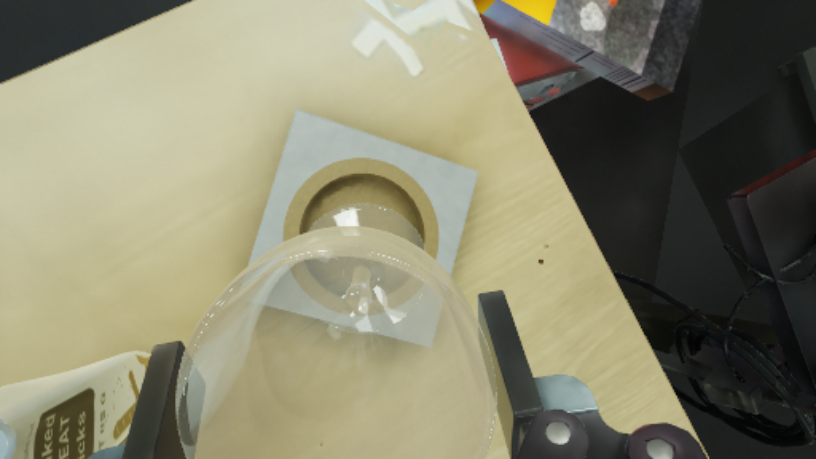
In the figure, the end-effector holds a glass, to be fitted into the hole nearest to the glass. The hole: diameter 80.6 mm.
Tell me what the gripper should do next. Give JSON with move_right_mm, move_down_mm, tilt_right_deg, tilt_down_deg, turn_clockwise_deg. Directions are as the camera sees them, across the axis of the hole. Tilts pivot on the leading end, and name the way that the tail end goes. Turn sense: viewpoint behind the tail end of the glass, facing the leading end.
{"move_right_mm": 3.1, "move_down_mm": -19.8, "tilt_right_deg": 13, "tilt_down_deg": -7, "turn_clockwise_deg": 0}
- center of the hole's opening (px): (363, 236)
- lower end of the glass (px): (362, 268)
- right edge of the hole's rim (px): (424, 237)
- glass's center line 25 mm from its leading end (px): (361, 275)
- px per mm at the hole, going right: 1.6
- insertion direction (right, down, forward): [-0.27, 0.03, 0.96]
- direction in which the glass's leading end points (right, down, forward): [-0.05, -0.09, 0.99]

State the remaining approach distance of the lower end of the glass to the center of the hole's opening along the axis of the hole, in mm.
Hard to tell when looking along the axis: probably 0 to 28 mm. A side view would help.
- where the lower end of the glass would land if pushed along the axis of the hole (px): (358, 268)
